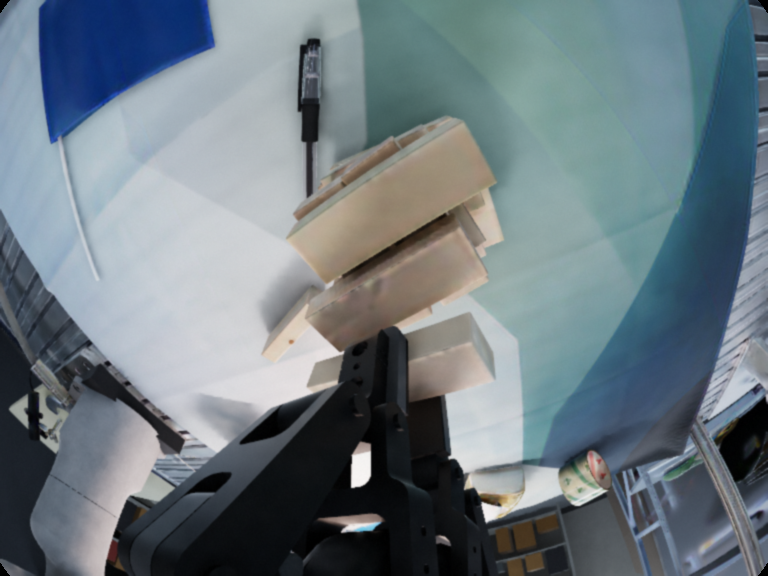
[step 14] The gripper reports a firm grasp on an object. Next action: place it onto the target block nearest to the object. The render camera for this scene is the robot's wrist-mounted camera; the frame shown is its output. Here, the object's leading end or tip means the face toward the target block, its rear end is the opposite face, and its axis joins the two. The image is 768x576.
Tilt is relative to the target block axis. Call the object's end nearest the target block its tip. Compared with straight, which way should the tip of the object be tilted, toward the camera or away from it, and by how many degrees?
Away from the camera, 4°
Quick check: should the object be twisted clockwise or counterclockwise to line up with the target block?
counterclockwise
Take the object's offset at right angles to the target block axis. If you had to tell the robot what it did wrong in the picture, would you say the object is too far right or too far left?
I'd say it's too far right.
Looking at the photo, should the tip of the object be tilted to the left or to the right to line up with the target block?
To the left.
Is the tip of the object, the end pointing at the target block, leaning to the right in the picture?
Yes
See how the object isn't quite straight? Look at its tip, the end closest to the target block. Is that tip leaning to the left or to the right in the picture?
Right
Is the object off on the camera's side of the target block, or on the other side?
the other side
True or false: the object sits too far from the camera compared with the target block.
True
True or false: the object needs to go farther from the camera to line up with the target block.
False
